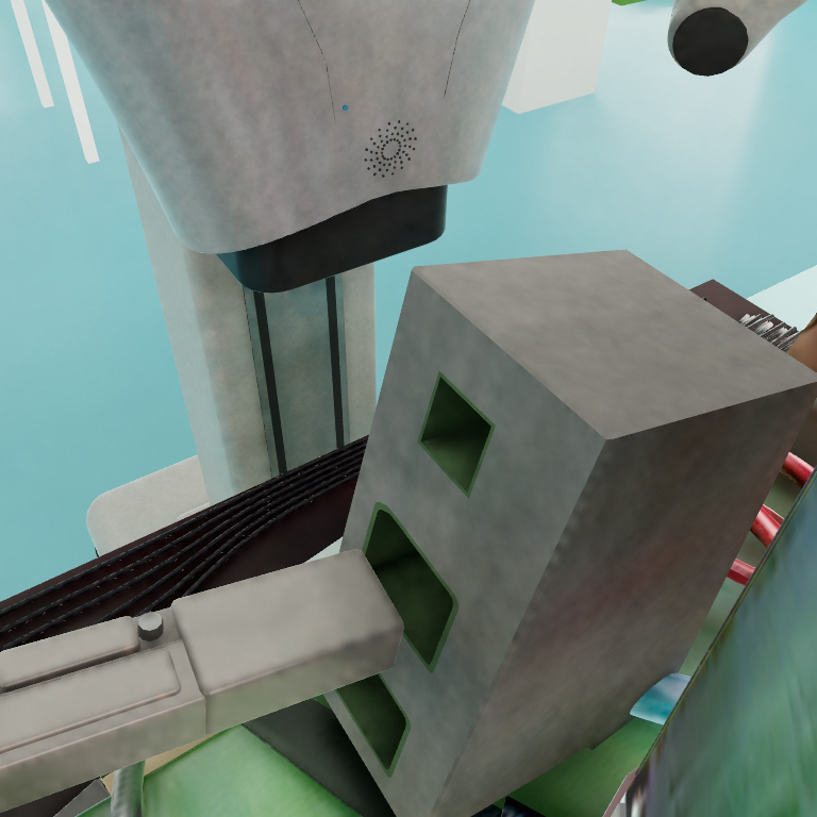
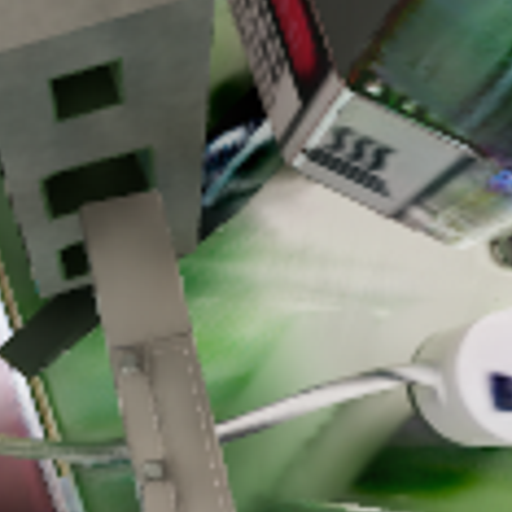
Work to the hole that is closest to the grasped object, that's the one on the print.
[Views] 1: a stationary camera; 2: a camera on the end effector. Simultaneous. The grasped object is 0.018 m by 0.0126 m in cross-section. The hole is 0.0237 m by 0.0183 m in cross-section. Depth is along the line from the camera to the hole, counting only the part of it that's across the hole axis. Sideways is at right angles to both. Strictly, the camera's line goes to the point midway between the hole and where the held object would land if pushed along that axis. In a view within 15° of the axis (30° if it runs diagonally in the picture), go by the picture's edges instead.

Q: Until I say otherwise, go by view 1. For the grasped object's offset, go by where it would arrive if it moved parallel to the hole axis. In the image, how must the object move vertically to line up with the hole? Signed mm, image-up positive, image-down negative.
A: +2.1 mm
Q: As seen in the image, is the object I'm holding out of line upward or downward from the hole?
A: downward
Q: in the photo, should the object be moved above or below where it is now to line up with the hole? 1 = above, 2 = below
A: 1
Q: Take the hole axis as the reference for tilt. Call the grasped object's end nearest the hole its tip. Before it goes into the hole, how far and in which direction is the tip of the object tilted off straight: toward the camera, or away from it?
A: 7° toward the camera
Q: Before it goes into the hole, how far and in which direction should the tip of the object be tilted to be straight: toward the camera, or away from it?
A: 7° away from the camera
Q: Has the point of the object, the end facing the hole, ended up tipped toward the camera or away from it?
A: Toward the camera
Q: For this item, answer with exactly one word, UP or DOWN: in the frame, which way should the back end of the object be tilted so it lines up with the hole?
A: DOWN
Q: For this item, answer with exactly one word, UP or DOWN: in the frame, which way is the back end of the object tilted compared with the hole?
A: UP
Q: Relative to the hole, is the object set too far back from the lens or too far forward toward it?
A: Too far forward toward the lens, 1.5 mm.
